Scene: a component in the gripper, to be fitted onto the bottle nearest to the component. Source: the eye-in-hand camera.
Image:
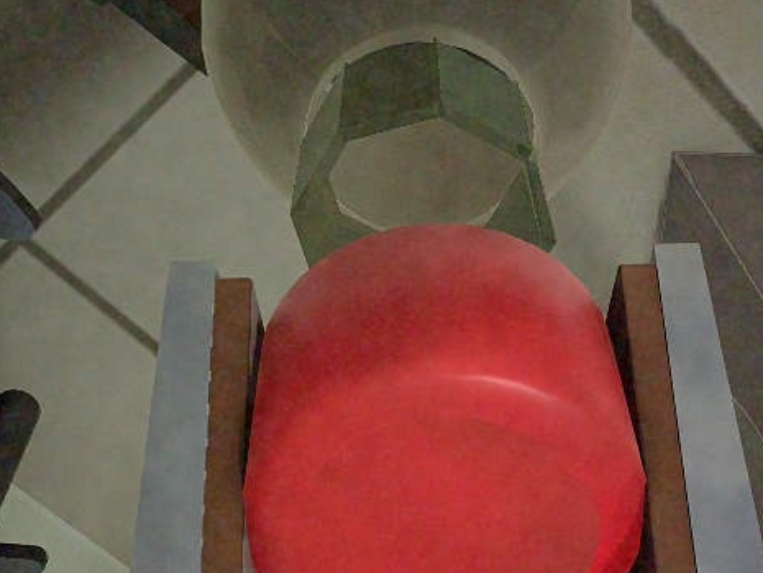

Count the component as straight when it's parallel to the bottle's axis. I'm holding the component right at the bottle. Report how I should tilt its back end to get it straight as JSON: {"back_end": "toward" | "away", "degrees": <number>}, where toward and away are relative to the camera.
{"back_end": "toward", "degrees": 4}
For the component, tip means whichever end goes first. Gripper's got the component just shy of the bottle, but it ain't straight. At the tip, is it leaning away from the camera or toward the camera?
Toward
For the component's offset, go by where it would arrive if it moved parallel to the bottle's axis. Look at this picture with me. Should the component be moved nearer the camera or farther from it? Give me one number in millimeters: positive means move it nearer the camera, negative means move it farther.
+6.3 mm
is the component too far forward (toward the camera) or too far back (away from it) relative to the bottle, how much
too far back, 6.3 mm
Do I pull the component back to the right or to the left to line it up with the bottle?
left
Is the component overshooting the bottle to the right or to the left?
right
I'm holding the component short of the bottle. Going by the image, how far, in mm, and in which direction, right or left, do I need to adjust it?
0.8 mm, left
